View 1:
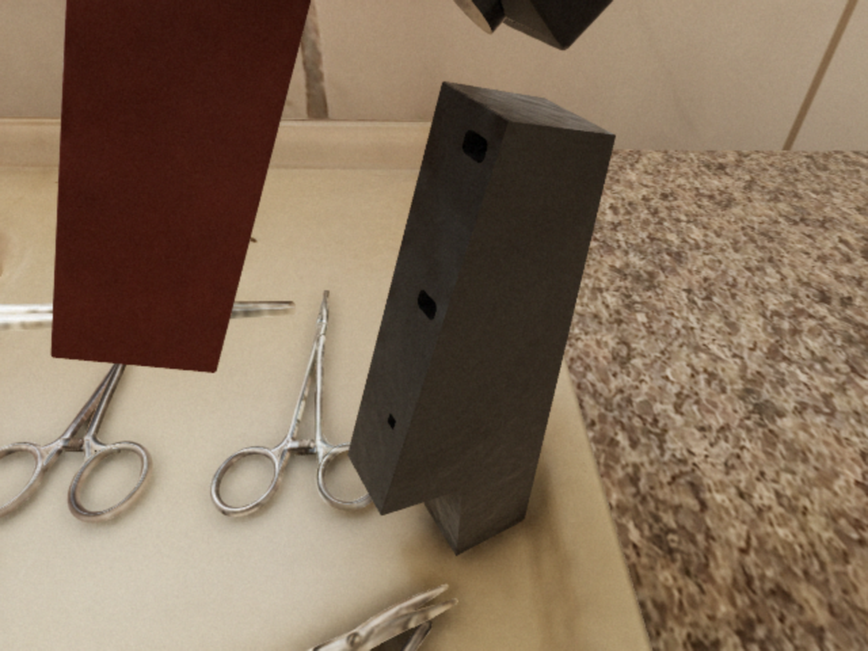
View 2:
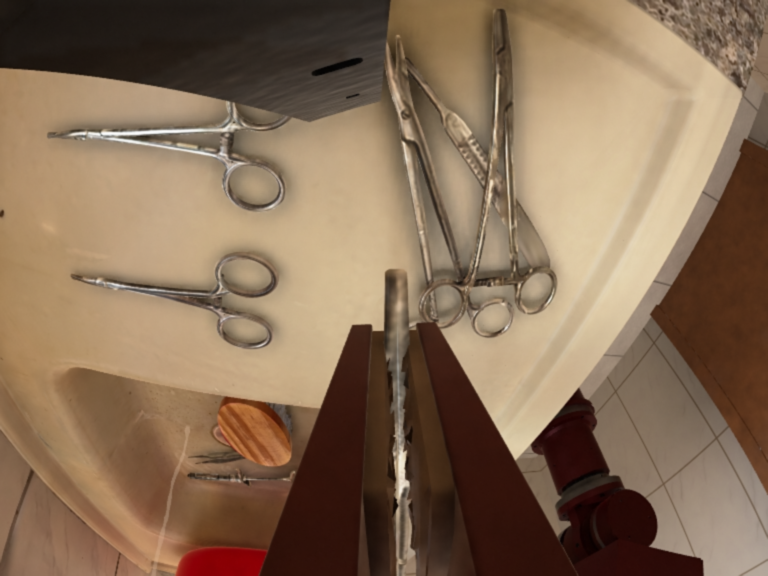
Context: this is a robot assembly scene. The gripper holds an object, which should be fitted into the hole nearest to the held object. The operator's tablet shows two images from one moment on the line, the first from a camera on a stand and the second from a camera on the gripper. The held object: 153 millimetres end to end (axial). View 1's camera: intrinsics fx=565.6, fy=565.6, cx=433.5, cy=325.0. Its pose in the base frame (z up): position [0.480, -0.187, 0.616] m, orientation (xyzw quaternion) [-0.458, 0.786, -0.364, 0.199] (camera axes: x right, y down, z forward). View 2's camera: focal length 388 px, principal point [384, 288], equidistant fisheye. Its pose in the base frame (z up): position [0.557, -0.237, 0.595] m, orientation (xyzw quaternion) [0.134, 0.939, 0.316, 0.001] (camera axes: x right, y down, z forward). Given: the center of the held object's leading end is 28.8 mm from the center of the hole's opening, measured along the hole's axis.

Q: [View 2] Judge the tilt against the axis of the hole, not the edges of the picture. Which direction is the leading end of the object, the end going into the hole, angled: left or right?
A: right

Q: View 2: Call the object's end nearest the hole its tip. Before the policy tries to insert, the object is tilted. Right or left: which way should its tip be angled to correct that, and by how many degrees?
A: Left, 13 degrees

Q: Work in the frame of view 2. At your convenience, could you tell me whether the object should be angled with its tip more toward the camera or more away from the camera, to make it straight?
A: Away

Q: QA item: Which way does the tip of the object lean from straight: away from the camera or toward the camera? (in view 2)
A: The tip leans 7° toward the camera.

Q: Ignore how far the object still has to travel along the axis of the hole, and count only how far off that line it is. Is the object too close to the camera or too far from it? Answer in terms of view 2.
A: Too close

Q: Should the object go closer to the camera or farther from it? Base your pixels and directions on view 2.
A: Farther

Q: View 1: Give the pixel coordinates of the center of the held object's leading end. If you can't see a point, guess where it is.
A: [295, 308]

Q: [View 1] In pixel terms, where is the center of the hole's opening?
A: [426, 304]

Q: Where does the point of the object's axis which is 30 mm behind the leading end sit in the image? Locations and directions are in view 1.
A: [105, 314]

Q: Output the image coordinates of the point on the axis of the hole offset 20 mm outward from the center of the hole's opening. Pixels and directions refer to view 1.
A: [338, 313]

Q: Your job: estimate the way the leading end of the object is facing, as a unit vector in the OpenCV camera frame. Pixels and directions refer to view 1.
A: [0.94, -0.04, 0.33]

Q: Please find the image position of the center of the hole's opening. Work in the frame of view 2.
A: [337, 66]

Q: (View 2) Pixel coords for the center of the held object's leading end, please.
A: [395, 269]

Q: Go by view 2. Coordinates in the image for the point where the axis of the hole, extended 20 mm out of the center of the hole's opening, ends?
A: [377, 206]

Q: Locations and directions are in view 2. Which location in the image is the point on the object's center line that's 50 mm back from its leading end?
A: [397, 482]

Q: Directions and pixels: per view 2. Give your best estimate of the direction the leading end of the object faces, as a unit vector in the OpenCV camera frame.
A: [-0.03, -0.89, -0.46]

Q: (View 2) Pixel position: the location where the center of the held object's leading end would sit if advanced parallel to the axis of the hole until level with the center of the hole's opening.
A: [336, 63]

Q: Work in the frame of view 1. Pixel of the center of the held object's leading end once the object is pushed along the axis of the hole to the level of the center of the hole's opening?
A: [429, 296]
